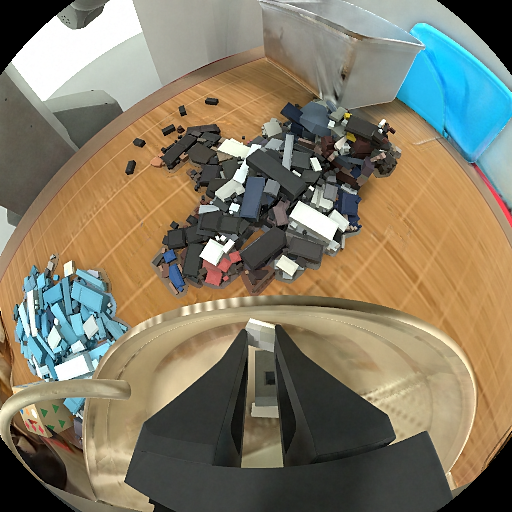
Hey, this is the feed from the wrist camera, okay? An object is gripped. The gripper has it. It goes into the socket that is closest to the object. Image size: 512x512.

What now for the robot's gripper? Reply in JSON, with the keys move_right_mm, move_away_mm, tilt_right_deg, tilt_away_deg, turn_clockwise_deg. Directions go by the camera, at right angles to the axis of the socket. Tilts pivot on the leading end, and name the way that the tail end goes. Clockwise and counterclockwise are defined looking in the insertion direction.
{"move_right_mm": 12.0, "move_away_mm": -1.7, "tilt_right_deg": 0, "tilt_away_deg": 9, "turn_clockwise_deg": -21}
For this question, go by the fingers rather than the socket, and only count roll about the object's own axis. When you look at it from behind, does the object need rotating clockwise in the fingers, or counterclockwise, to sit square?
counterclockwise
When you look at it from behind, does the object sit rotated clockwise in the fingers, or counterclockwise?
clockwise
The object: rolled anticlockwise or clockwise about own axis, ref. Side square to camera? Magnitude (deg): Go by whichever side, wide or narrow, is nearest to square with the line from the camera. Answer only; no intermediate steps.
clockwise, 19°
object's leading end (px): (262, 344)
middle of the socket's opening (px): (281, 377)
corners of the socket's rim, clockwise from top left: (265, 371), (295, 370), (297, 383), (265, 384)
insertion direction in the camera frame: [0.01, 0.93, 0.38]
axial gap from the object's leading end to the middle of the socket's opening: 28.3 mm
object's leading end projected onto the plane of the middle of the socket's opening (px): (261, 374)
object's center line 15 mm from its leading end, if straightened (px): (262, 323)
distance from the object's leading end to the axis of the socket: 12.1 mm
